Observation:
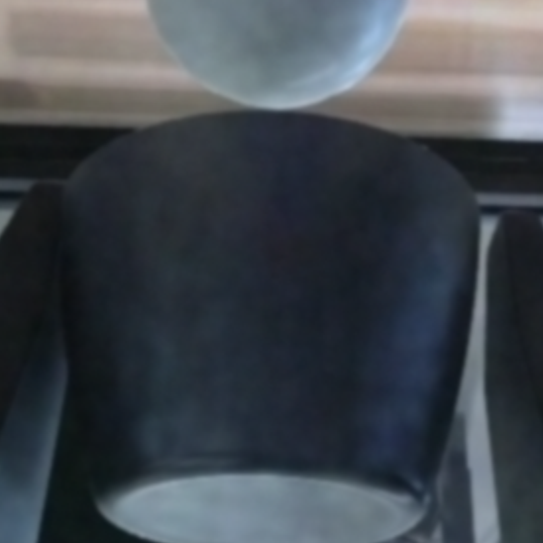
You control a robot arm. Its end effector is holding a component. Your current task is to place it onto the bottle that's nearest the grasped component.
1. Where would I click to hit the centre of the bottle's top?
x=274, y=81
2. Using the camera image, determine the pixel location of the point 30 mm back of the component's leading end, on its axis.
x=259, y=505
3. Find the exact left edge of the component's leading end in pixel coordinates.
x=61, y=218
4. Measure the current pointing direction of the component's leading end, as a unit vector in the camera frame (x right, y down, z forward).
[0.02, -0.85, 0.52]
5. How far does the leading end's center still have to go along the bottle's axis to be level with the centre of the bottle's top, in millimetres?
21 mm
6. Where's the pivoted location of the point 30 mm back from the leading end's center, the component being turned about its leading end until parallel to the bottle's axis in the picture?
x=261, y=505
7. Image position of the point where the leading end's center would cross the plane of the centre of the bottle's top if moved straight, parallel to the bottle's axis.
x=276, y=73
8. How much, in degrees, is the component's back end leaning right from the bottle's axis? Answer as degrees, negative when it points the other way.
0
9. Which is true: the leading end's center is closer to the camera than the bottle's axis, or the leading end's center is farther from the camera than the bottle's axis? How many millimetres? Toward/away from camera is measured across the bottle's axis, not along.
Closer, 2 mm
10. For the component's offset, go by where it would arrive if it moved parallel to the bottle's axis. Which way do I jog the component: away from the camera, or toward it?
away
